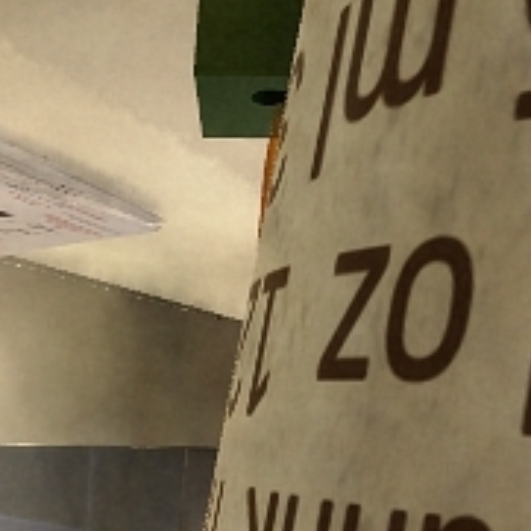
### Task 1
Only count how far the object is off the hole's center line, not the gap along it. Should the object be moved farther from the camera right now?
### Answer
Yes
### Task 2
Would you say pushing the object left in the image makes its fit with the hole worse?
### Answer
No
